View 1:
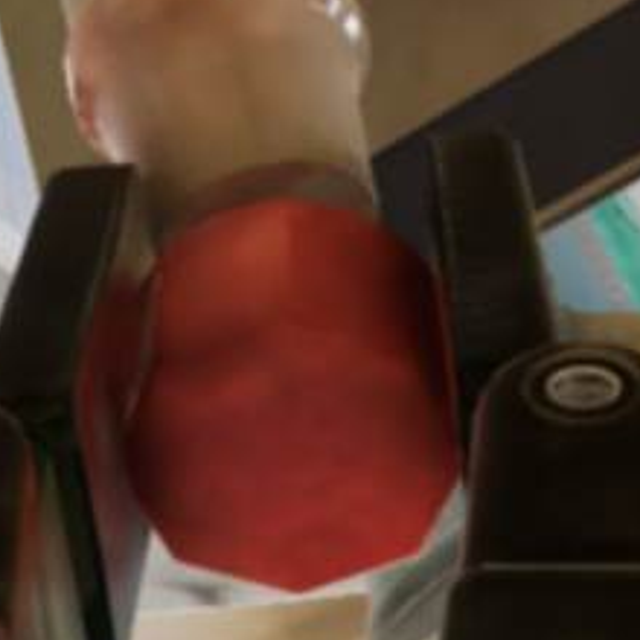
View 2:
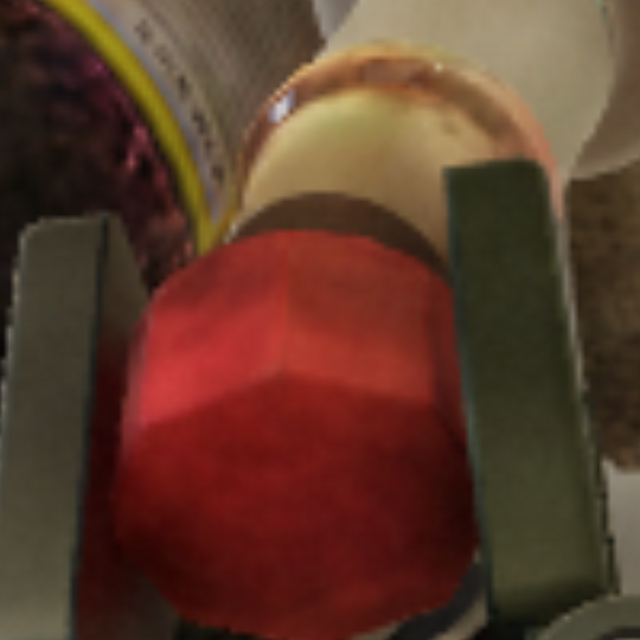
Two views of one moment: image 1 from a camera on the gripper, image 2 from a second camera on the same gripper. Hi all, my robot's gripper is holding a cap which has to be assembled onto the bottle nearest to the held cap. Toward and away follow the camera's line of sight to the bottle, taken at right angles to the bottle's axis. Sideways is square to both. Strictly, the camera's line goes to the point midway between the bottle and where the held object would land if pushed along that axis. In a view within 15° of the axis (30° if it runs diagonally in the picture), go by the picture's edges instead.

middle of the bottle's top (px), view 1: [269, 238]
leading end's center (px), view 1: [289, 333]
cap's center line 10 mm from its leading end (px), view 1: [289, 422]
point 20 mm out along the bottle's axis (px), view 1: [328, 449]
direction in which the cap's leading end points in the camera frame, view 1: [0.04, -0.50, 0.86]
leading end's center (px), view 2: [306, 371]
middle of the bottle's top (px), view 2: [333, 306]
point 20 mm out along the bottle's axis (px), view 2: [257, 438]
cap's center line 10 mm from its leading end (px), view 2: [303, 472]
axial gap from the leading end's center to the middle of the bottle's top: 9.6 mm
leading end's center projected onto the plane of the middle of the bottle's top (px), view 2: [340, 311]
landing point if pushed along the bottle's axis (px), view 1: [263, 237]
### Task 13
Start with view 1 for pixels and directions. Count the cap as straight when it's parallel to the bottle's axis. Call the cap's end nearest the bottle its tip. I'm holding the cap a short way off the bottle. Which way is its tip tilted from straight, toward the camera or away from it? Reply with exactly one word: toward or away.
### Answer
away
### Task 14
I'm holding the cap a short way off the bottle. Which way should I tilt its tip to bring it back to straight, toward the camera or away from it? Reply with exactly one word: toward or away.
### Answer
toward
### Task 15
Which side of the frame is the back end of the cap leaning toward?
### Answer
Left
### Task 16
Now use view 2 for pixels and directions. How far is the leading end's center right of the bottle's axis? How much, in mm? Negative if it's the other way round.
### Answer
0.6
